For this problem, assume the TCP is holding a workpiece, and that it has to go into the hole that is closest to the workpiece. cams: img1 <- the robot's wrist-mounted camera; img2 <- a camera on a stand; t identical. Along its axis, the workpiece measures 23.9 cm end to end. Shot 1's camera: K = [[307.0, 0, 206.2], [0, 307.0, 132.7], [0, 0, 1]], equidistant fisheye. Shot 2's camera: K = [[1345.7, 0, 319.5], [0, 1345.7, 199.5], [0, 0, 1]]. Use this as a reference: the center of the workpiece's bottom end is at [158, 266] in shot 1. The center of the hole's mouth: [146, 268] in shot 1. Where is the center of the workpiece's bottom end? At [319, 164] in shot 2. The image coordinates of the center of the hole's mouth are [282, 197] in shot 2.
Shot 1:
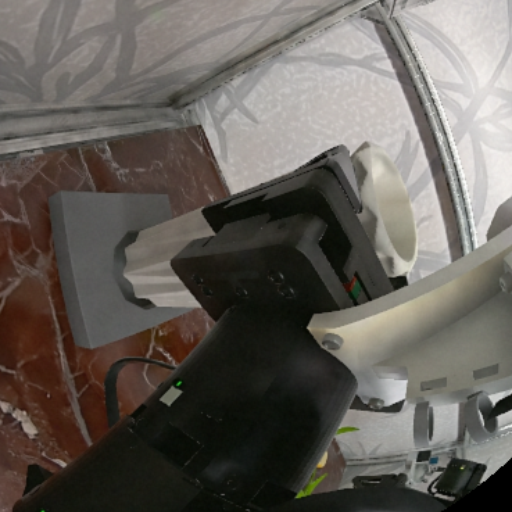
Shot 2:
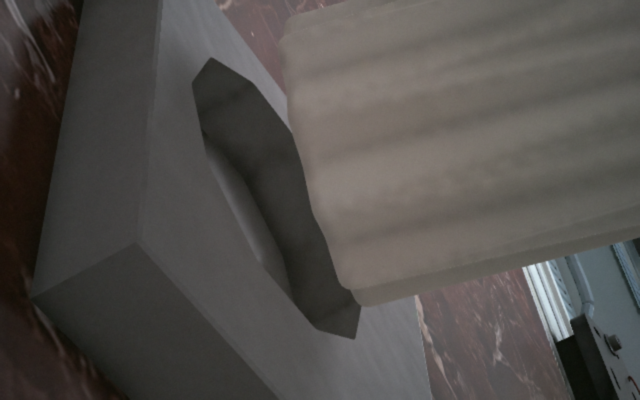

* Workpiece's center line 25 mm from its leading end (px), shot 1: [170, 264]
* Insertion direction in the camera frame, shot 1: [-0.79, 0.39, 0.48]
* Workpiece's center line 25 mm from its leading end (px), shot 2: [406, 141]
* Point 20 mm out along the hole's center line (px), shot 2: [343, 164]
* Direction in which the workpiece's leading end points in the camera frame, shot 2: [-0.96, 0.25, 0.14]
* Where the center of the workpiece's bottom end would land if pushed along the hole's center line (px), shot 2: [275, 188]
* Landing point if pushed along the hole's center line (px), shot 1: [148, 268]
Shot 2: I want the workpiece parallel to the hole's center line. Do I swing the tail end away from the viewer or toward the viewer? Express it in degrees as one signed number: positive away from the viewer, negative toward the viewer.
-7.7
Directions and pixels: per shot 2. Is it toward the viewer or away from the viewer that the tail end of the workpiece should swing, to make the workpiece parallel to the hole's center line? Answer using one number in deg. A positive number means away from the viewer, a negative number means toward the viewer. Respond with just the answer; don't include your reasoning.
-7.7
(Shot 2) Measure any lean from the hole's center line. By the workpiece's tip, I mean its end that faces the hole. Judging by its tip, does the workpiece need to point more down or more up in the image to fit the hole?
down
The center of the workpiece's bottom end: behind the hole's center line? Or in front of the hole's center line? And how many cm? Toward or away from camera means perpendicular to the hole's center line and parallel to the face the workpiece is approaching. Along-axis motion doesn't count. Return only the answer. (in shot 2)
0.18 cm in front
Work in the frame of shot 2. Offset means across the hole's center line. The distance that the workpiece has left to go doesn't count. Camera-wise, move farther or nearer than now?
Farther
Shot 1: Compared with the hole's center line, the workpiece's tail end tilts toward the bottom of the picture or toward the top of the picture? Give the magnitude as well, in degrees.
0.3 deg down
